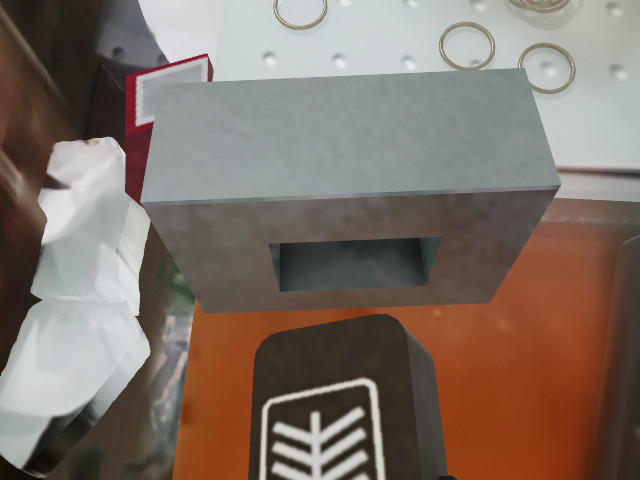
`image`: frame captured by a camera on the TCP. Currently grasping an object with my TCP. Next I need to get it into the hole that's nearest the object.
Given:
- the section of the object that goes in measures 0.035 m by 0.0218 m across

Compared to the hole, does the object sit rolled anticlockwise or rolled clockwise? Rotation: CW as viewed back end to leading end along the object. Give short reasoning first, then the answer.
Across its leading end, its midline runs from (285,347) to (408,326)
Matched to the hole, that would run from (278,340) to (410,334)
So it's rolled about 23° anticlockwise
Final answer: Anticlockwise

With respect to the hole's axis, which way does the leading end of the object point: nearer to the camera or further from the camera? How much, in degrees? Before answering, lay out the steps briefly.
Leading end at (344,337)
20 mm back along its center line: (349,428)
If it were straight, that would be at (349,428)
The difference has a component of 0.4 px further from the camera
At about 0.92 px/mm, that's 0.4 / 0.92 = 0.4 mm
Its back end leans asin(0.4 / 20) = 1° that way, so its leading end points nearer to the camera
Final answer: 1° nearer

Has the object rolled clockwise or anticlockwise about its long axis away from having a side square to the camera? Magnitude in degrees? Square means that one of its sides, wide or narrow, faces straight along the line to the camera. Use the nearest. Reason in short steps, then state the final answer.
Across its leading end, its midline runs from (285,347) to (408,326)
Square to the camera, that would run from (278,340) to (411,334)
So it's rolled about 21° anticlockwise
Final answer: 21° anticlockwise

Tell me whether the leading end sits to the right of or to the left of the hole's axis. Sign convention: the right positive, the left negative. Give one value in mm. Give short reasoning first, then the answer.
Leading end at (344,337), hole at (353,266)
Gap along the axis ≈ 18.2 mm
Pushed straight in, it lands at (340,266)
Its miss has a component of 13.0 px to the left
Scale that way ≈ 4.05 px/mm
Offset = 13.0 / 4.05 = 3.2 mm
Final answer: -3.2

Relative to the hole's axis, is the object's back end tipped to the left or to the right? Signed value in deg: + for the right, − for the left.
0

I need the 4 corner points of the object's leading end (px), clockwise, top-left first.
(262,334), (393,310), (421,340), (305,359)

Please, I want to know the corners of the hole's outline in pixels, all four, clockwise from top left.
(268,243), (442,236), (426,286), (279,291)

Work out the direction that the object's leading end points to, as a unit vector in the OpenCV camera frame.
[-0.03, -0.88, 0.48]

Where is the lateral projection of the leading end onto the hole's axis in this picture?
(358,337)
